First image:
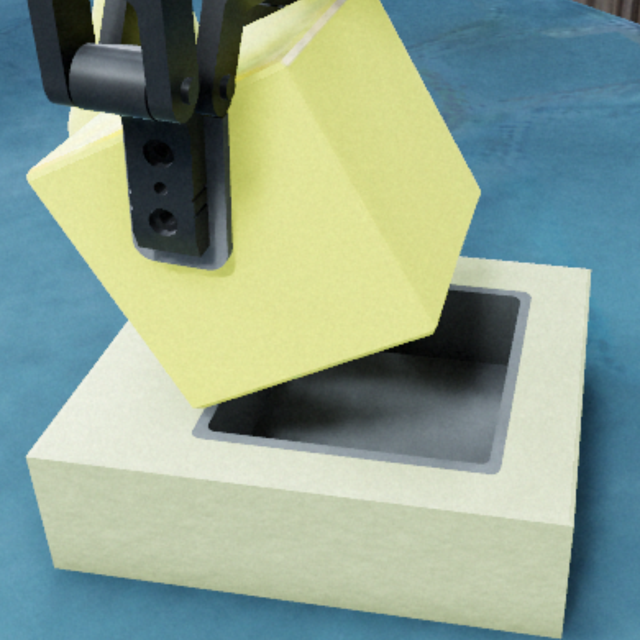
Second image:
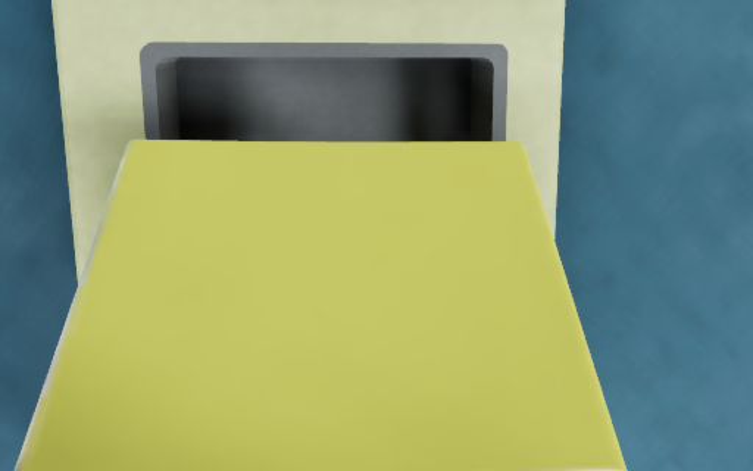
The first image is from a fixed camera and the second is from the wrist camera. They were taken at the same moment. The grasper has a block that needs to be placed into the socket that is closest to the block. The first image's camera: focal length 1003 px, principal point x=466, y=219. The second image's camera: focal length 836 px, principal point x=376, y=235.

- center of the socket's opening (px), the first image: x=378, y=357
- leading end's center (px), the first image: x=349, y=296
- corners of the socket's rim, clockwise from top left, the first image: x=289, y=273, x=521, y=297, x=491, y=465, x=203, y=430
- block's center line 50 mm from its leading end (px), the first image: x=253, y=137
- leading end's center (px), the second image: x=328, y=276
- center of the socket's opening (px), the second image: x=330, y=220
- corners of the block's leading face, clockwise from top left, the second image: x=125, y=135, x=522, y=134, x=481, y=381, x=177, y=387
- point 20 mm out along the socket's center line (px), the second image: x=331, y=241
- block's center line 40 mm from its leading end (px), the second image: x=329, y=440
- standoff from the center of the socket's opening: 18.7 mm
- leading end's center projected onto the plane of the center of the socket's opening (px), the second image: x=327, y=253
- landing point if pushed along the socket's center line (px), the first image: x=351, y=352

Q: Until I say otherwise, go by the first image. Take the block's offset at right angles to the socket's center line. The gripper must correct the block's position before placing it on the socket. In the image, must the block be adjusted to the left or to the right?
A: To the right

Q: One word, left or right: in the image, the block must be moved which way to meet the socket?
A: right

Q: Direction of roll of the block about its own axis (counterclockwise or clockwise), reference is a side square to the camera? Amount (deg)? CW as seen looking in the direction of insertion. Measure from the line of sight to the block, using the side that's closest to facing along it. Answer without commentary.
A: clockwise, 29 degrees

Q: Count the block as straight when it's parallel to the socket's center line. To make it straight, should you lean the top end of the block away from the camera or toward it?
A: toward

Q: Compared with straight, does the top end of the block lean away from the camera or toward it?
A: away

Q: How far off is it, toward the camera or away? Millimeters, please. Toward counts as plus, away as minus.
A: -2.6 mm

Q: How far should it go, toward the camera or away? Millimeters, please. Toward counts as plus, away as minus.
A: +2.6 mm

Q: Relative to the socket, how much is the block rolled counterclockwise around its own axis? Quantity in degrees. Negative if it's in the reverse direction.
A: 0

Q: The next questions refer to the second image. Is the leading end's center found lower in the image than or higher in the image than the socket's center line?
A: lower

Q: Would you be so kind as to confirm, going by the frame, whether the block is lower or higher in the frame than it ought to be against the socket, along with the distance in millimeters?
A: Lower, 7.6 mm
